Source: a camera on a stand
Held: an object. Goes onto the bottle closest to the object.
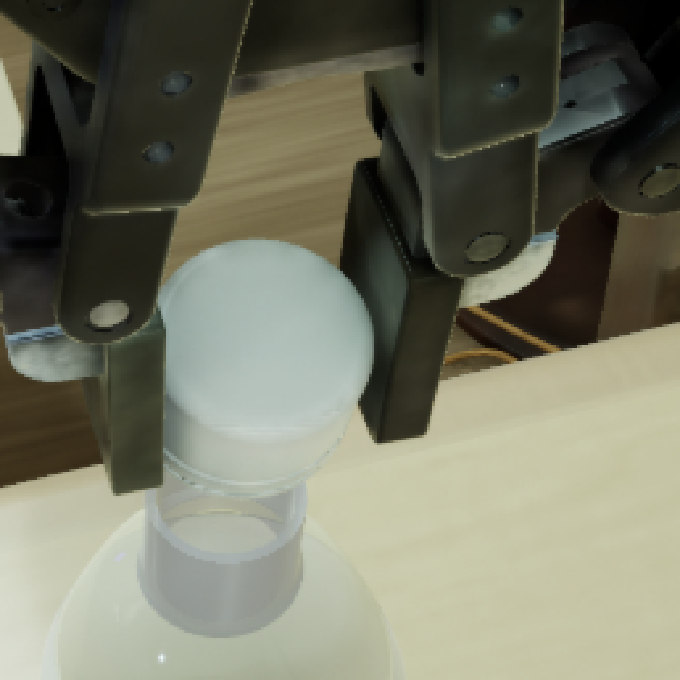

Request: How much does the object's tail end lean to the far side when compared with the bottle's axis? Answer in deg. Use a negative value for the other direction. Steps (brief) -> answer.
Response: If it were straight, the object would be seen about 37° from end-on
It's seen about 23° from end-on
Its tail end leans 37 - 23 = 14° to the near side, so its bottom points to the far side
Answer: -14
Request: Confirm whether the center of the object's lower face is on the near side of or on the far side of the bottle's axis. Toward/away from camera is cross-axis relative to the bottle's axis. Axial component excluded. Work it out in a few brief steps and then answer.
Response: Bottom at (238, 397), bottle at (226, 493)
Gap along the axis ≈ 22.2 mm
Pushed straight on, it lands at (235, 484)
Its miss has a component of 9.8 px to the far side
Scale that way ≈ 5.35 px/mm
Offset = 9.8 / 5.35 = 1.8 mm
Answer: far side
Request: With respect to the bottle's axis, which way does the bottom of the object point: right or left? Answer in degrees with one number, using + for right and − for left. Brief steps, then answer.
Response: Bottom at (238, 397)
20 mm back along its center line: (253, 341)
If it were straight, that would be at (241, 308)
The difference has a component of 12.2 px right
At about 7.64 px/mm, that's 12.2 / 7.64 = 1.6 mm
Its tail end leans asin(1.6 / 20) = 5° that way, so its bottom points left
Answer: -5
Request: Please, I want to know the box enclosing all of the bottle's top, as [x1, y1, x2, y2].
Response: [144, 429, 307, 563]
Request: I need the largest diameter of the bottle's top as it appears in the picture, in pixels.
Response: 163 px
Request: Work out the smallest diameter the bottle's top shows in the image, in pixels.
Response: 133 px
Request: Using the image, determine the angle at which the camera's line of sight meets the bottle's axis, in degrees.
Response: 34°
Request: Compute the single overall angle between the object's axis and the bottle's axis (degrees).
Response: 16°
